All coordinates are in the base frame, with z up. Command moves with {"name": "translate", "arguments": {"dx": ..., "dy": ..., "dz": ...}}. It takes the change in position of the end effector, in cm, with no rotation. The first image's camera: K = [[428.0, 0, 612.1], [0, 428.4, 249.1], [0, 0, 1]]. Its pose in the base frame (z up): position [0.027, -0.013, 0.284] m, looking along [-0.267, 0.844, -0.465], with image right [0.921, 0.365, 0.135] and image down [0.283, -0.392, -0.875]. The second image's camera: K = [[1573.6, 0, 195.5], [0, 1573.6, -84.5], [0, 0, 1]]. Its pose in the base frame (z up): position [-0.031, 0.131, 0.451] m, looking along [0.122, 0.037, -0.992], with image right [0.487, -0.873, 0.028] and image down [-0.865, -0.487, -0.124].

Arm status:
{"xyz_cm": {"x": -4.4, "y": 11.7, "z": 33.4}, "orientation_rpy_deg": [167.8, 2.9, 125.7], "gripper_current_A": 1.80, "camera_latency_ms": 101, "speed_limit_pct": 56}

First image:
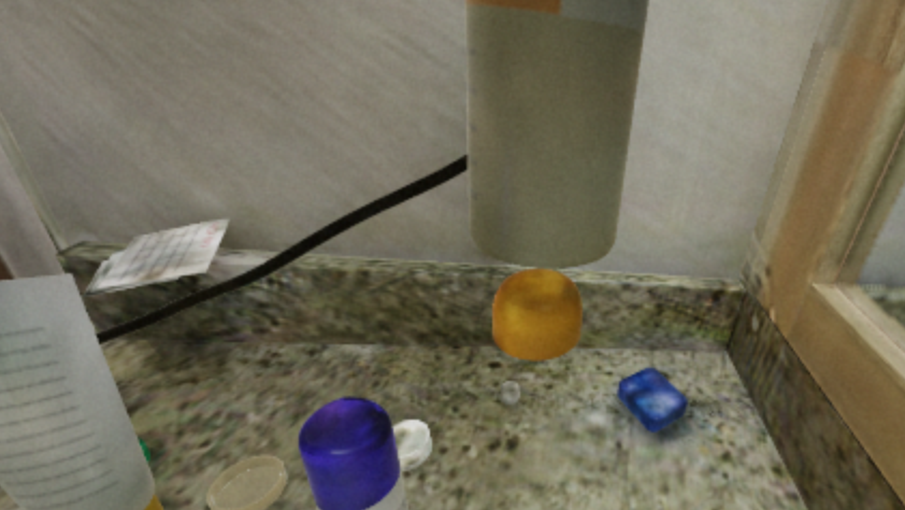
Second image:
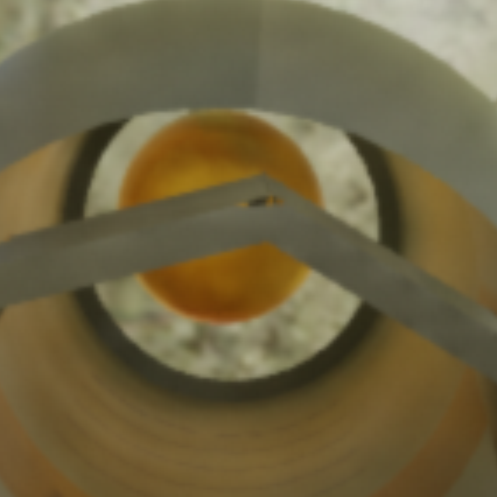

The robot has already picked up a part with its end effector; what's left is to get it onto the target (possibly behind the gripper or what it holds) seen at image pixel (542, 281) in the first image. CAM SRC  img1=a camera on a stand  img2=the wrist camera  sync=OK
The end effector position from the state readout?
{"x": -4.4, "y": 11.7, "z": 33.4}
